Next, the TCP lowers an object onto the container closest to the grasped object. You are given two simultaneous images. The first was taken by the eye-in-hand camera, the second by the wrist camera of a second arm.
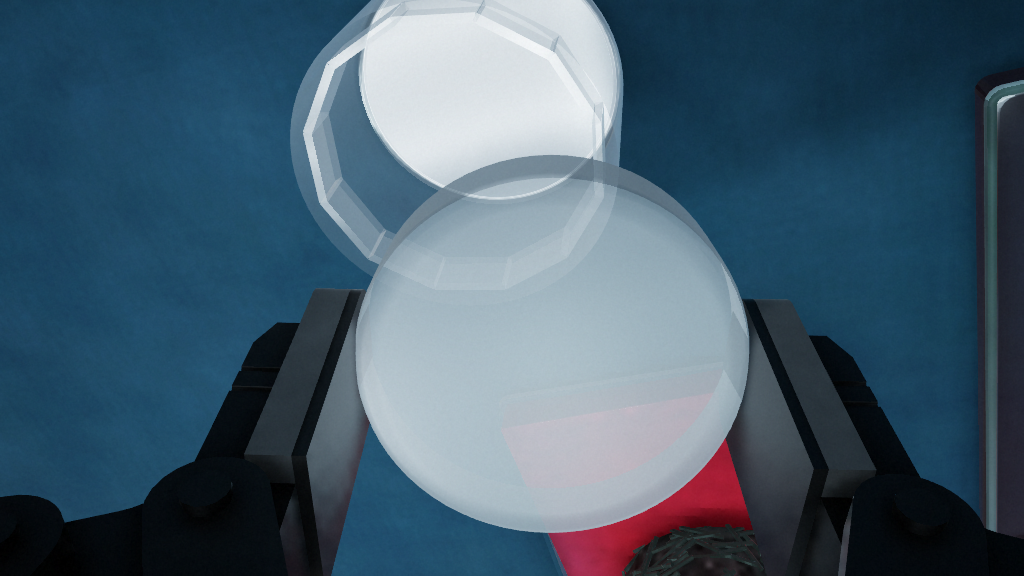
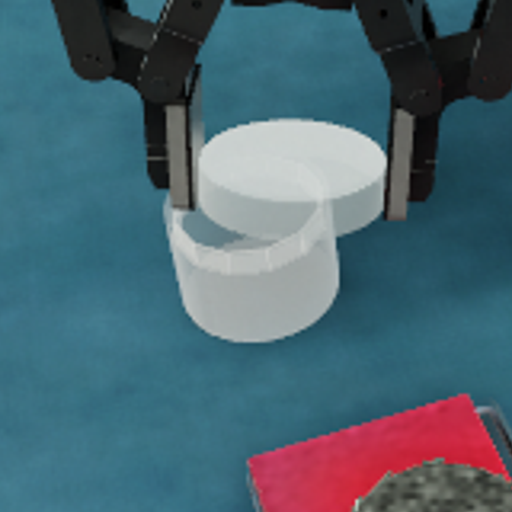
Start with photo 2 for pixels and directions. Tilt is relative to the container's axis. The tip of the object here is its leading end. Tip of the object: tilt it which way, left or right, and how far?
8° to the right

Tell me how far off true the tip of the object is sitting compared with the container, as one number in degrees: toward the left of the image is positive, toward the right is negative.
8°

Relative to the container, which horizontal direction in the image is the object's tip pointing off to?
Left

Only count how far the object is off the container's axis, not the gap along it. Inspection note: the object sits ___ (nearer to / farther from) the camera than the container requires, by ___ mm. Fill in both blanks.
Nearer to, 21.1 mm

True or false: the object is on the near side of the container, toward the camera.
True

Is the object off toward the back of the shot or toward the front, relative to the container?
Toward the front

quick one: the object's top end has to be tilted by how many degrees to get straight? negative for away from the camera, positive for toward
+12°

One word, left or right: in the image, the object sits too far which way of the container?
right
